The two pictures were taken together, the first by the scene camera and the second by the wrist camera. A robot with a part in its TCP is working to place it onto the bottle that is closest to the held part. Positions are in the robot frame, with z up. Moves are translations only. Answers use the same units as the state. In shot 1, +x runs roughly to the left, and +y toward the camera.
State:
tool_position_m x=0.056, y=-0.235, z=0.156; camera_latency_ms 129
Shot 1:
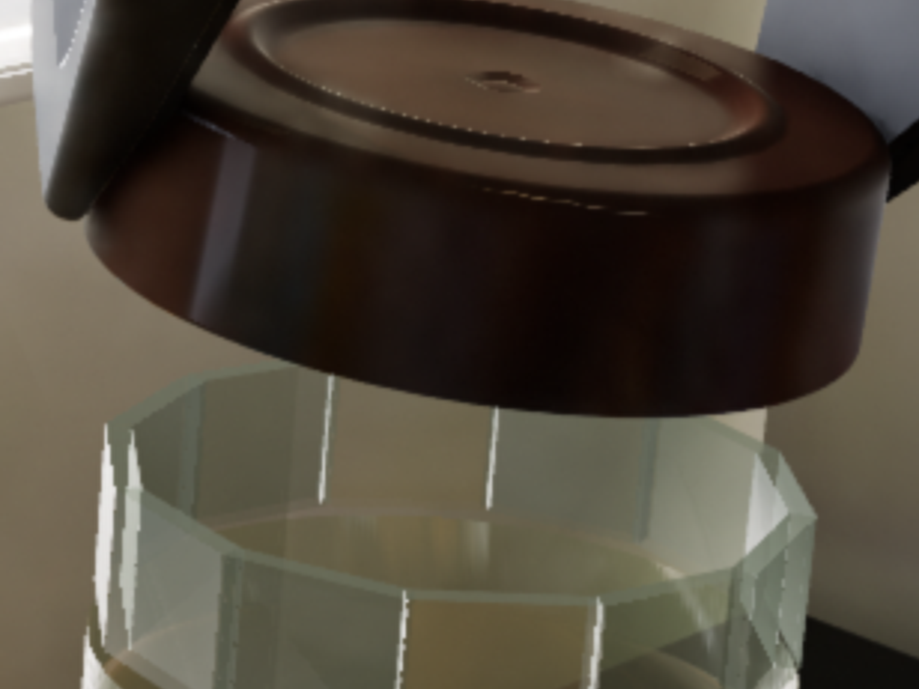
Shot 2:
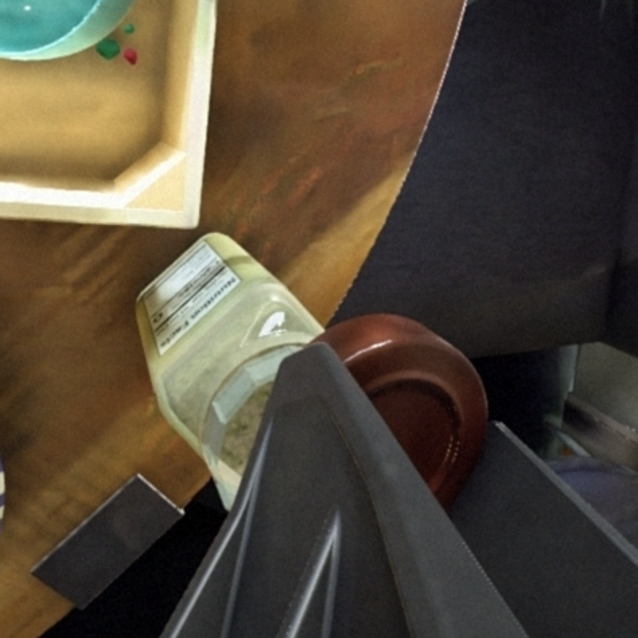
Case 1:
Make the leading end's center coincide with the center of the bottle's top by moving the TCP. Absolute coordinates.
x=0.054, y=-0.221, z=0.149
